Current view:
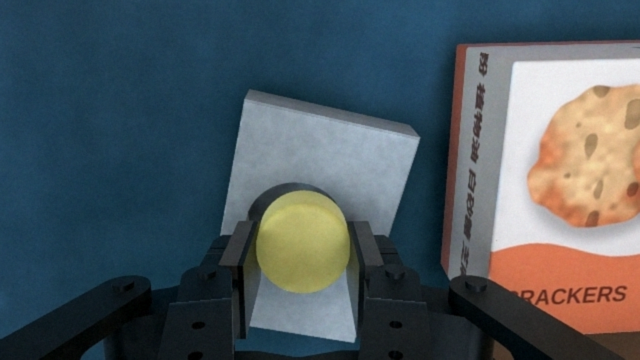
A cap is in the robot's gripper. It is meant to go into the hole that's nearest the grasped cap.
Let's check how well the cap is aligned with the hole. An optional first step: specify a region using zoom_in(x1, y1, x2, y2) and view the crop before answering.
zoom_in(180, 140, 390, 350)
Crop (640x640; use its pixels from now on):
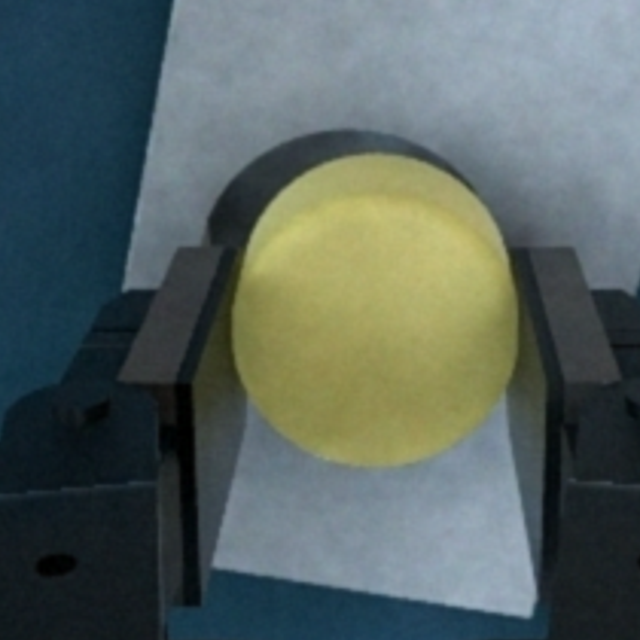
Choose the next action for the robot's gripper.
Tilt the cap's rear end 9° further from the camera, pivoting on its leading end. Move the cap 3 mm to the left. Then slide it straight in.
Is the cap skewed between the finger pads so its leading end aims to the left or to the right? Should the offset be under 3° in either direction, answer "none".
none
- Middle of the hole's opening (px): [349, 267]
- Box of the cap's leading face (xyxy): [243, 153, 509, 406]
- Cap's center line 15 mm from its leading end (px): [375, 328]
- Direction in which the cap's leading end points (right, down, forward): [-0.03, -0.21, 0.98]
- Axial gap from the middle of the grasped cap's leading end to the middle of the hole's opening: 6 mm
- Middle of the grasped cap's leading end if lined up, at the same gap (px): [349, 289]
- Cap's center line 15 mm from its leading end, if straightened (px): [378, 349]
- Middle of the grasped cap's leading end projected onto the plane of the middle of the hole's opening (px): [375, 260]
